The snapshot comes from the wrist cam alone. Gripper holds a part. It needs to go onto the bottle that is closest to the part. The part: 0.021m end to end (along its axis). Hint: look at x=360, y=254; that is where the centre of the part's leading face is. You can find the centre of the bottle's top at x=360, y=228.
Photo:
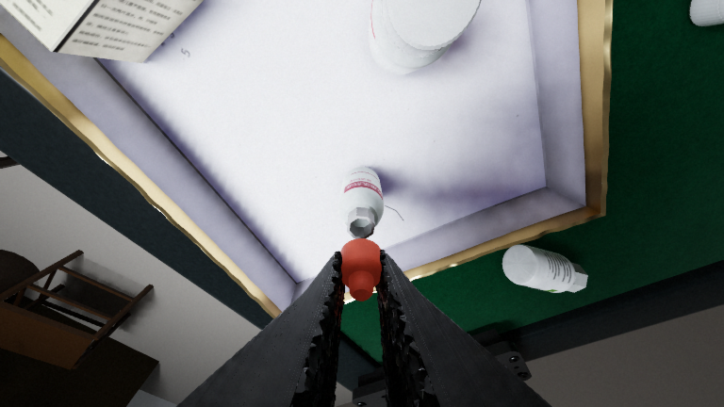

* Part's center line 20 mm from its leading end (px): x=361, y=292
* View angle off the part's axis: 43°
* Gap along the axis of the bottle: 13 mm
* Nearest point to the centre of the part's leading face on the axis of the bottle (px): x=360, y=245
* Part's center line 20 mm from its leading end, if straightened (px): x=361, y=292
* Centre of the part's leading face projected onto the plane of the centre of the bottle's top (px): x=360, y=236
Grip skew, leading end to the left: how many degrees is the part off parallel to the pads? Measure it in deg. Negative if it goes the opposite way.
0
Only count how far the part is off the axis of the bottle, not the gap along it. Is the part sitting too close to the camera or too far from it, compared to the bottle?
Too far
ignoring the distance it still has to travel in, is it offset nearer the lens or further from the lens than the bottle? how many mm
further from the lens, 5 mm
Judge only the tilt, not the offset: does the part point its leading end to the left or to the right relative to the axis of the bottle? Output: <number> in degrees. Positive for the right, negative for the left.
0
